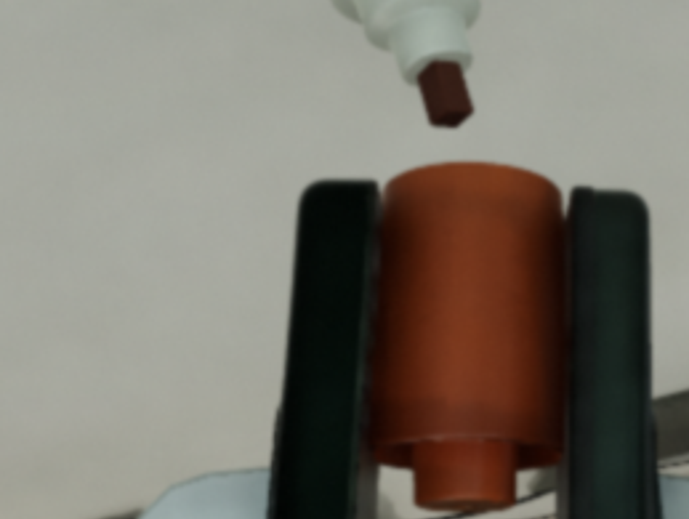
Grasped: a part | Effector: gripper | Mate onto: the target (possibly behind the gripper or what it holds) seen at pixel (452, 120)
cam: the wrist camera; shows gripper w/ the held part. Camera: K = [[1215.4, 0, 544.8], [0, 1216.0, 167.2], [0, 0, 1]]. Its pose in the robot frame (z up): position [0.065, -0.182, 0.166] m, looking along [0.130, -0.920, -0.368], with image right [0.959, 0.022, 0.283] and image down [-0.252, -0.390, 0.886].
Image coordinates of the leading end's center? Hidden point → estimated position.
x=472, y=195
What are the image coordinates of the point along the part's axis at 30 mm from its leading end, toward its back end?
x=464, y=504
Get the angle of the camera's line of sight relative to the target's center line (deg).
65°
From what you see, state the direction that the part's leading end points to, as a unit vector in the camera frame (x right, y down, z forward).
[0.00, -0.92, 0.39]
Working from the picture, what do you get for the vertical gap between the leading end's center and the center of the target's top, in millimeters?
8.5 mm
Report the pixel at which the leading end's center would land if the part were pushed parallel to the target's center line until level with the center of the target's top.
x=450, y=121
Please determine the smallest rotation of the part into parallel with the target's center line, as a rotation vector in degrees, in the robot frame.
[0, 16, 0]
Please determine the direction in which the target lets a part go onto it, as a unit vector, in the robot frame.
[0.00, 0.00, -1.00]
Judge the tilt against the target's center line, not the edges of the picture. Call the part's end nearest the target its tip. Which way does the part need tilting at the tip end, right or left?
Left
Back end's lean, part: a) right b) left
b
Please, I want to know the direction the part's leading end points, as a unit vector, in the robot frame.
[0.28, 0.01, -0.96]
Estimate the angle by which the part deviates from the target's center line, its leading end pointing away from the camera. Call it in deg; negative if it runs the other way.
+1
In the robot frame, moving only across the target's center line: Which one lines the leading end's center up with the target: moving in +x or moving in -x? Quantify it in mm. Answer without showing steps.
+x, 0.2 mm
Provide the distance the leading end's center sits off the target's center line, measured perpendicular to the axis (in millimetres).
0.4 mm
